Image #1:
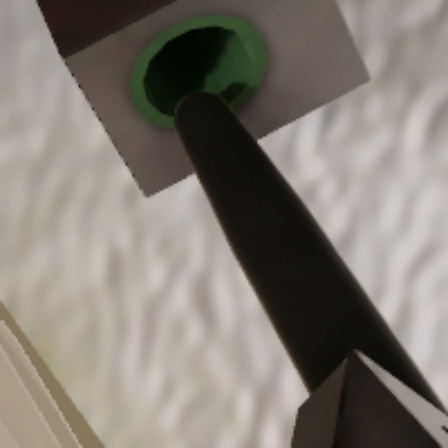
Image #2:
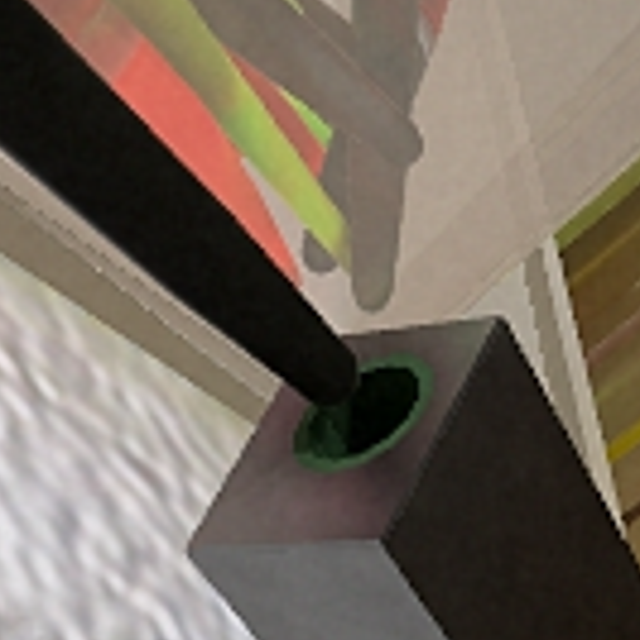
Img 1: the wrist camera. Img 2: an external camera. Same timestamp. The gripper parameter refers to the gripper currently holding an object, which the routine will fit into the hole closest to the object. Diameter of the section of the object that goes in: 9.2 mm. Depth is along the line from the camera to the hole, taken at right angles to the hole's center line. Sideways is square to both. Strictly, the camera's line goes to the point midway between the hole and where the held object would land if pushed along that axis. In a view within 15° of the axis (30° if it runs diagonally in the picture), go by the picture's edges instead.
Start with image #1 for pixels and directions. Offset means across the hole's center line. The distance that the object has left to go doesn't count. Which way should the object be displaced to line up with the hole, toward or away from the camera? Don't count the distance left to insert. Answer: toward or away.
toward

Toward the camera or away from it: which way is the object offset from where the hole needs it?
Away

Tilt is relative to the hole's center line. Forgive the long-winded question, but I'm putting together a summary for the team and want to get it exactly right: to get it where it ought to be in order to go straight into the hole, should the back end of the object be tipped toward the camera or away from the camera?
Toward

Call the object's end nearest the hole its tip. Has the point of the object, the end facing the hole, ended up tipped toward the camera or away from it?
Toward the camera

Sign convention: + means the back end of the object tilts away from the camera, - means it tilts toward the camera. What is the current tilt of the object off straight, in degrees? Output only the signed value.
+15.3

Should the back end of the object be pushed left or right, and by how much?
Left, 4.3°

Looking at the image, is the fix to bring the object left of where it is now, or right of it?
The fix is to bring it right.
